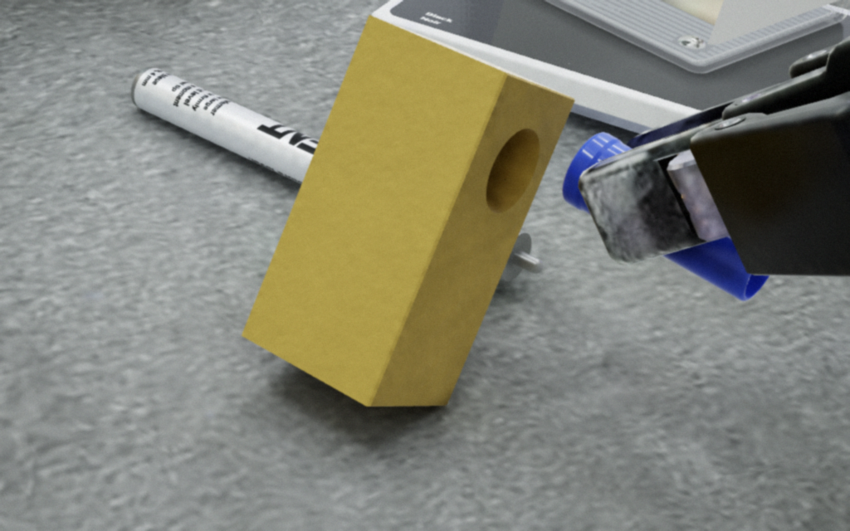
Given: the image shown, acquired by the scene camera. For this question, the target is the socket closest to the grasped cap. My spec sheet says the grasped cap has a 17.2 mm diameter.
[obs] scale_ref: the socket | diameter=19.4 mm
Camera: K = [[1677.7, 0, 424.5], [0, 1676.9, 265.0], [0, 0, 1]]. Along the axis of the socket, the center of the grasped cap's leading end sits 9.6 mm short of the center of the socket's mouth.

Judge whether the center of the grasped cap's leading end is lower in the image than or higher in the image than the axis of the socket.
Higher
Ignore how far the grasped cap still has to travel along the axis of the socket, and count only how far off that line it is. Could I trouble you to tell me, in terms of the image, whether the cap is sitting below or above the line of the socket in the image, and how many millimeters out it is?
Above, 7.1 mm
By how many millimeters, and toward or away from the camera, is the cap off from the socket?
10.8 mm away from the camera.
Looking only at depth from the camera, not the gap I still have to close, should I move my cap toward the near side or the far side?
Toward the near side.
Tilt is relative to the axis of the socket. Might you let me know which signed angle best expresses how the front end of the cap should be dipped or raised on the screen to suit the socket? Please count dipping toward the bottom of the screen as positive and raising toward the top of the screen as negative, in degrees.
+5°
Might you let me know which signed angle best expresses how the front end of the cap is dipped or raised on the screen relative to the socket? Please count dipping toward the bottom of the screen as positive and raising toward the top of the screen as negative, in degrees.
-5°
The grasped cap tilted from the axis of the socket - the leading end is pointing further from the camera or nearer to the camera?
Nearer
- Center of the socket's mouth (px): (513, 171)
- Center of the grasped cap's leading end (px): (583, 166)
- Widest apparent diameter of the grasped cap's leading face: 81 px
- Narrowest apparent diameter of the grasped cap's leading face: 29 px
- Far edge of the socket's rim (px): (531, 178)
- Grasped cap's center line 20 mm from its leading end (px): (661, 210)
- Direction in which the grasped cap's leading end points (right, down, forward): [-0.77, -0.49, 0.40]
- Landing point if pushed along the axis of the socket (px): (547, 149)
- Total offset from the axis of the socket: 1.30 cm
